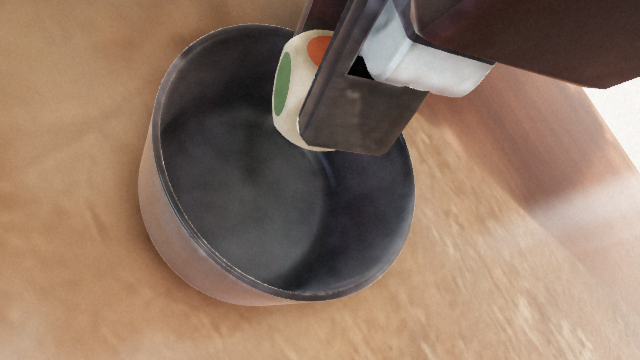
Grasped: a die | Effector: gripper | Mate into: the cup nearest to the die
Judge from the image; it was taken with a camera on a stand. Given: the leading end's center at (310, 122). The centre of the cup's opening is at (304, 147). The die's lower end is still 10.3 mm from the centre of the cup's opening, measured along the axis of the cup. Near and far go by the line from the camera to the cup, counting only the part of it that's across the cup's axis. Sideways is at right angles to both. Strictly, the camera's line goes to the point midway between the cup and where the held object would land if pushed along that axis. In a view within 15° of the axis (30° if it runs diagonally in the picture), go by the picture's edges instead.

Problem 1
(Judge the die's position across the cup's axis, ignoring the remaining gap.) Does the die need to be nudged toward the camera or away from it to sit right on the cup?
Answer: Away from it
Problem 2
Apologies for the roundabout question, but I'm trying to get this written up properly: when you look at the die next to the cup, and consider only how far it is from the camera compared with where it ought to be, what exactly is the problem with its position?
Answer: It's too close to the camera
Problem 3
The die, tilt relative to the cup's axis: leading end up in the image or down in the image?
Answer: down
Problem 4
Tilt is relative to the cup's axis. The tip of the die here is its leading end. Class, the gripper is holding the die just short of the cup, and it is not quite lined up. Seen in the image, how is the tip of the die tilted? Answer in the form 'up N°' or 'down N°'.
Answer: down 18°
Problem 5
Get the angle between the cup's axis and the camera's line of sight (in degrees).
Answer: 42°
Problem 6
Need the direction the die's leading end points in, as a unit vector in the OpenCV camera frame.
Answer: [-0.31, 0.60, 0.74]
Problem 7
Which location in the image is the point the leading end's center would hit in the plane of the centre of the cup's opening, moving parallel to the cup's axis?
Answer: (291, 140)
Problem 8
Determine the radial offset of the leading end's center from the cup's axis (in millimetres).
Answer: 4 mm
